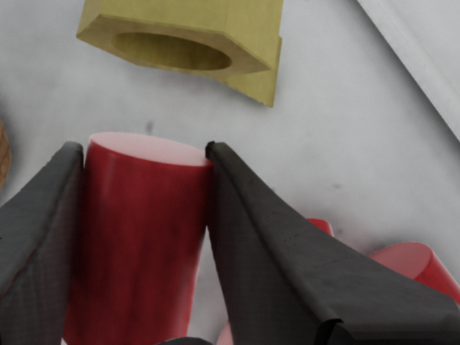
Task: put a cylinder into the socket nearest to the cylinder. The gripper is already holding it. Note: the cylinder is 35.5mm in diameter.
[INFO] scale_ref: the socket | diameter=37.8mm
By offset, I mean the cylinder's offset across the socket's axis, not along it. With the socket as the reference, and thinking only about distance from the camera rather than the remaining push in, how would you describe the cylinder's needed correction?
Further from the camera
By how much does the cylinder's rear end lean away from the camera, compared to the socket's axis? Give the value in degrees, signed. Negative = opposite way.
11.1
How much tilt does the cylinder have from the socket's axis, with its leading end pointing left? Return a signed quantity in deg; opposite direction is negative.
0.6
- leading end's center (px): [153, 146]
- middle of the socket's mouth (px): [170, 53]
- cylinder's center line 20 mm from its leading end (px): [140, 218]
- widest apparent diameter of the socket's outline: 124 px
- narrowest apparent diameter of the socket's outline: 30 px
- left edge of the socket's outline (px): [110, 42]
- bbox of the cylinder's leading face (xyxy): [89, 131, 218, 166]
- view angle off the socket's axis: 76.1 degrees
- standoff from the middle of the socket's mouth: 28.6 mm
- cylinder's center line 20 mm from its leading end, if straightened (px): [139, 222]
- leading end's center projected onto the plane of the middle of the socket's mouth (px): [172, 48]
